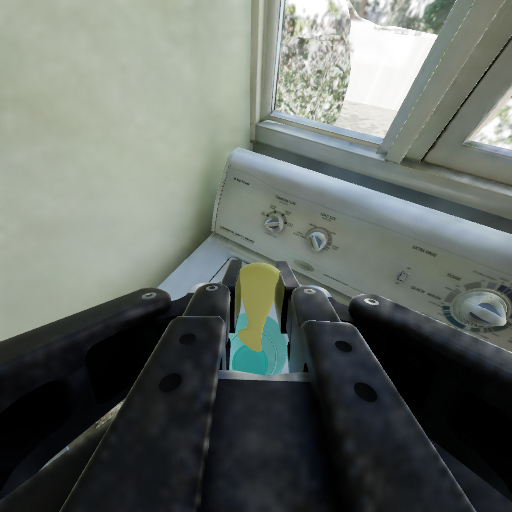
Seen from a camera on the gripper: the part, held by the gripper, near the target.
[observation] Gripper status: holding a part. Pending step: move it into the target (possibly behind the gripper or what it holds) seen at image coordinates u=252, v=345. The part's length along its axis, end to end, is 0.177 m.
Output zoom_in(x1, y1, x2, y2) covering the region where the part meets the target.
zoom_in(170, 230, 360, 420)
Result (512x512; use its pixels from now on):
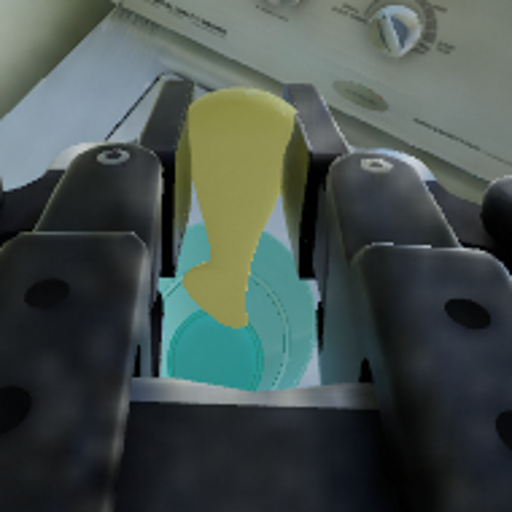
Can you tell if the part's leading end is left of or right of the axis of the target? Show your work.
Leading end at [233, 327], target at [222, 311]
Gap along the axis ≈ 5.3 mm
Pushed straight in, it lands at [233, 329]
Its miss has a component of 10.8 px right
Scale that way ≈ 2.22 px/mm
Offset = 10.8 / 2.22 = 4.9 mm
=> right
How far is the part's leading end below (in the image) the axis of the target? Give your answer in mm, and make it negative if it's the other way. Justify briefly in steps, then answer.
Leading end at [233, 327], target at [222, 311]
Gap along the axis ≈ 5.3 mm
Pushed straight in, it lands at [233, 329]
Its miss has a component of 18.3 px down in the image
Scale that way ≈ 2.42 px/mm
Offset = 18.3 / 2.42 = 7.6 mm
=> 7.6
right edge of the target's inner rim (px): [313, 312]
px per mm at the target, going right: 2.2
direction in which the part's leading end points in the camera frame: [-0.03, 0.61, 0.79]
